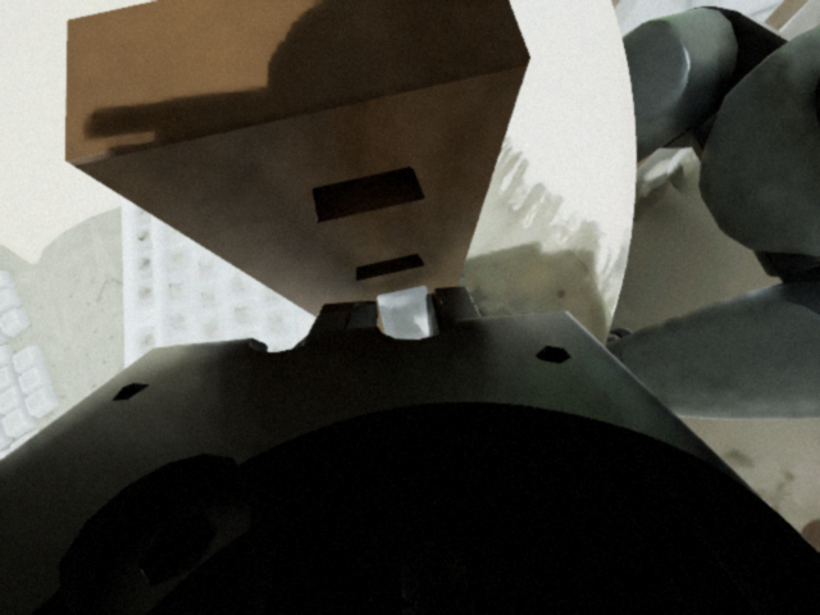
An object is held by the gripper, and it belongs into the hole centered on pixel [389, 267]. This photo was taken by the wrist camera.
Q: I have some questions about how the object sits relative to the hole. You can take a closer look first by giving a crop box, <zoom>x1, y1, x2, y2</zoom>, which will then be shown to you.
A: <zoom>330, 200, 470, 340</zoom>
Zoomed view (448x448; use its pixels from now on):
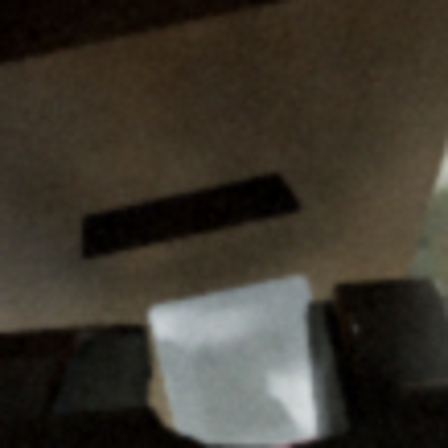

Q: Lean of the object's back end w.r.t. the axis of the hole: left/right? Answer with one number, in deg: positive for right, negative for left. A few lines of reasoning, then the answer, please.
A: Leading end at (227, 295)
10 mm back along its center line: (248, 393)
If it were straight, that would be at (249, 395)
The difference has a component of 0.0 px right
At about 10.38 px/mm, that's 0.0 / 10.38 = 0.0 mm
Its back end leans asin(0.0 / 10) = 0° that way
Answer: 0

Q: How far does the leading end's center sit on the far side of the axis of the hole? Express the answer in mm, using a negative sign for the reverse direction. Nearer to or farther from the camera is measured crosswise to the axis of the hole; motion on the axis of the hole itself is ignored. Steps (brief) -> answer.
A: Leading end at (227, 295), hole at (187, 215)
Gap along the axis ≈ 3.8 mm
Pushed straight in, it lands at (218, 258)
Its miss has a component of 48.2 px farther from the camera
Scale that way ≈ 3.62 px/mm
Offset = 48.2 / 3.62 = 13.3 mm
Answer: 13.3

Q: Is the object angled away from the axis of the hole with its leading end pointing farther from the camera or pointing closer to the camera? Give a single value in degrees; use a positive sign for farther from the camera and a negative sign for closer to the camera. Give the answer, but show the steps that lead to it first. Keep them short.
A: If it were straight, the object would be seen about 74° from end-on
It's seen about 100° from end-on
Its back end leans 100 - 74 = 26° farther from the camera, so its leading end points closer to the camera
Answer: -26
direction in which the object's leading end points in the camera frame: [-0.21, -0.95, -0.21]
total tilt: 26°
